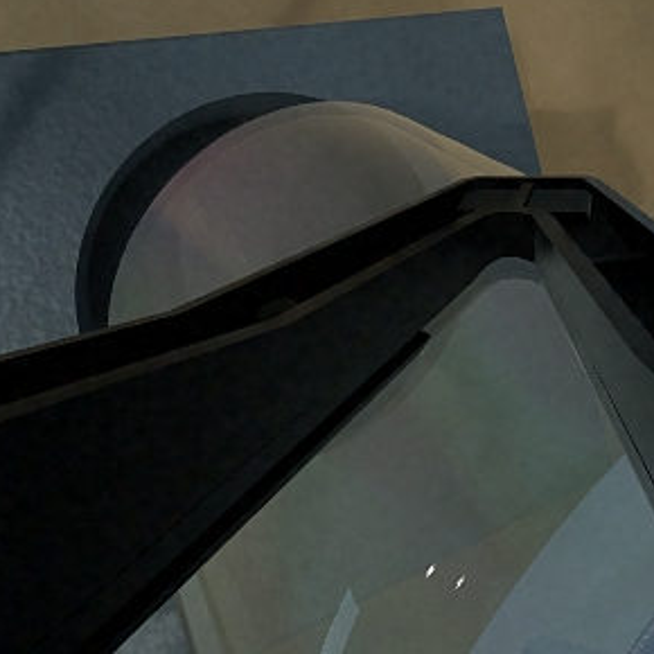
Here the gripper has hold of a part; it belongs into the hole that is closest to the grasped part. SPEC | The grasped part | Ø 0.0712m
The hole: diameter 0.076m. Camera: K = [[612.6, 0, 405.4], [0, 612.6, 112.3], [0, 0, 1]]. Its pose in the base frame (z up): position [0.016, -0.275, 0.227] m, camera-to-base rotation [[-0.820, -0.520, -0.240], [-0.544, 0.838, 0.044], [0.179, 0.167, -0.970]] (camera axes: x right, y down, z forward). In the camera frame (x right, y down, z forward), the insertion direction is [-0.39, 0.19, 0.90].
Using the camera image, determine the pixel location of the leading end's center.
[320, 289]

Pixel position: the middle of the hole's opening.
[279, 268]

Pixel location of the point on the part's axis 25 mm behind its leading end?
[385, 363]

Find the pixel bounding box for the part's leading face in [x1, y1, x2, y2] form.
[107, 100, 474, 468]

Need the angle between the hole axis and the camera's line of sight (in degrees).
11.6

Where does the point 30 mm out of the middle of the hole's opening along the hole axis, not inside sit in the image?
[315, 274]

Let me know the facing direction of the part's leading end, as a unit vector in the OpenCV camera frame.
[-0.51, -0.20, 0.84]

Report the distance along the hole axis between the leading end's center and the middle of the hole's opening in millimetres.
Unclear from nearly end-on: roughly 14 to 28 mm. A look from the side would settle it.

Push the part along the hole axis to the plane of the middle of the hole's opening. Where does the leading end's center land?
[298, 284]

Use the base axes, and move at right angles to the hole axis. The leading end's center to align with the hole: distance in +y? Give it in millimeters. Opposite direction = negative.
-1

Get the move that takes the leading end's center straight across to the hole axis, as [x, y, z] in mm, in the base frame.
[5.2, -1.0, -0.4]

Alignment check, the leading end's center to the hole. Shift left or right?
left

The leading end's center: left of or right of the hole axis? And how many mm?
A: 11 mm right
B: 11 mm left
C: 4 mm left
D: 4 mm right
D

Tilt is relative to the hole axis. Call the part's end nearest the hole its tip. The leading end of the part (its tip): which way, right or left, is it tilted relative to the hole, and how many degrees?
Left, 9.7°

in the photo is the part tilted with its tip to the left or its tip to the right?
left

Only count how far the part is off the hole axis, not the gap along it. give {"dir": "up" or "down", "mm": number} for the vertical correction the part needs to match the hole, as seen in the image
{"dir": "up", "mm": 3}

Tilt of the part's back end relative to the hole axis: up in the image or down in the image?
down

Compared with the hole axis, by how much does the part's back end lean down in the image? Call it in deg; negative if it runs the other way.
+21.8

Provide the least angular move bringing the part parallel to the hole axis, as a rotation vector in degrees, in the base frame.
[15, 17, 8]
